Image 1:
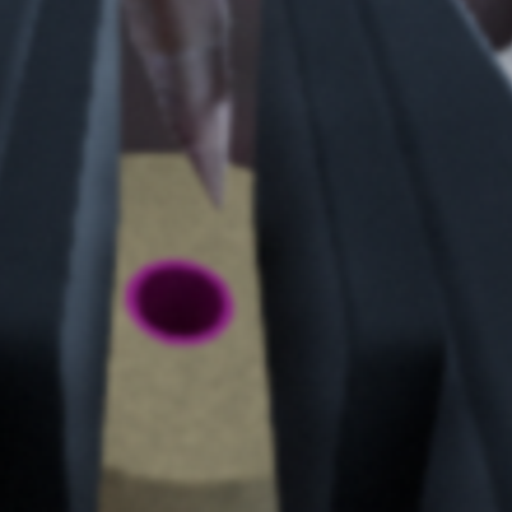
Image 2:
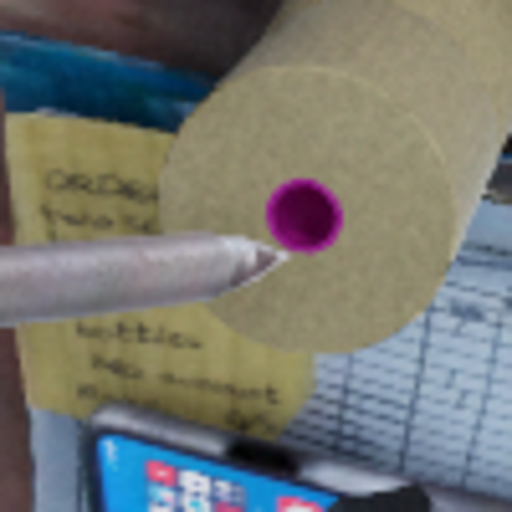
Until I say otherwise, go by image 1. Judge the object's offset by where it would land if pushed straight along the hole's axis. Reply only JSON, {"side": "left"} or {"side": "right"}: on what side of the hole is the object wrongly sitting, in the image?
{"side": "right"}
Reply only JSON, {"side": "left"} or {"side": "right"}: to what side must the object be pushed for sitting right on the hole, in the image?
{"side": "left"}
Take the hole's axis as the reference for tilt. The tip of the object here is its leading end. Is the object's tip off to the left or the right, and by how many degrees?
The right, 22°
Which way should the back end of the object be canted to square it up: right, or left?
It should be canted right.
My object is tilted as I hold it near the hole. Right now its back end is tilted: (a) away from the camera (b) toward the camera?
a
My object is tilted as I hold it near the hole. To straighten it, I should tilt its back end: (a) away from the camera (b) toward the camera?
b
